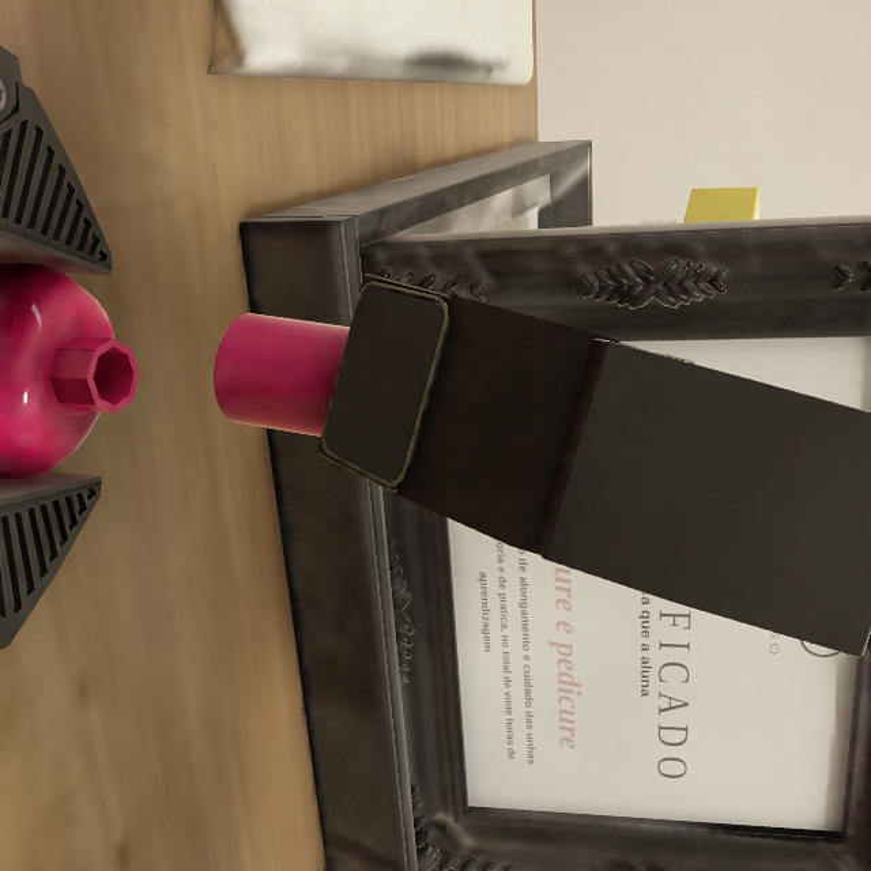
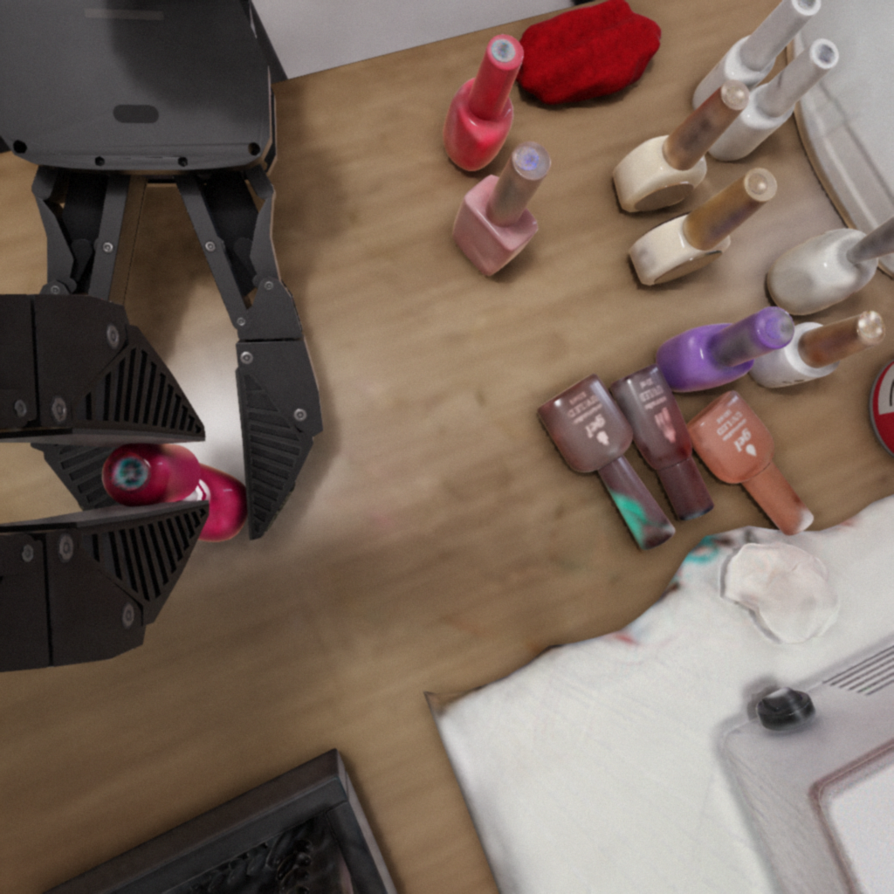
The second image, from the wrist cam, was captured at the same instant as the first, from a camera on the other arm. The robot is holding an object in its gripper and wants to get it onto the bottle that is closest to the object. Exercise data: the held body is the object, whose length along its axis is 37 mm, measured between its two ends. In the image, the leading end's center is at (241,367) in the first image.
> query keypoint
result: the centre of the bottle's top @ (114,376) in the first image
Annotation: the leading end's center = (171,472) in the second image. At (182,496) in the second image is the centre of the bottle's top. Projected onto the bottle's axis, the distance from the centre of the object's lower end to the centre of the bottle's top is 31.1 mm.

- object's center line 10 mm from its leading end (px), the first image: (296,376)
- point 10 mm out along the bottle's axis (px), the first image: (159,378)
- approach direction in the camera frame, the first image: [-0.92, -0.07, 0.38]
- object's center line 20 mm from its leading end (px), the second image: (151,474)
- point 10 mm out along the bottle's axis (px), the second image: (177,495)
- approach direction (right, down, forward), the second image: [-0.17, 0.10, 0.98]
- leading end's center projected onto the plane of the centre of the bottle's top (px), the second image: (189,478)
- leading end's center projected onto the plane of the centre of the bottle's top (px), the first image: (90,360)
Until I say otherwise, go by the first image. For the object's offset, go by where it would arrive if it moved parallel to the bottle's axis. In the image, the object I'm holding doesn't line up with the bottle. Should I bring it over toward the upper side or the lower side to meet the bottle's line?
lower
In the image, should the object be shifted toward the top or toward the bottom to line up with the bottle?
Toward the bottom
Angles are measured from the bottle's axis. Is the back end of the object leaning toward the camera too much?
No
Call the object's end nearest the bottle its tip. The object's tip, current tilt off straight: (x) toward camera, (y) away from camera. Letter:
x
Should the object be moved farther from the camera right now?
Yes
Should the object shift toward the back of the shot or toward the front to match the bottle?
Toward the back
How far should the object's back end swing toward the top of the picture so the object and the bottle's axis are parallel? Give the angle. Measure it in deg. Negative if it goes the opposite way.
+5
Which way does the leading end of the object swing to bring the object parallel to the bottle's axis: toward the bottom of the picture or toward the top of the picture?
down
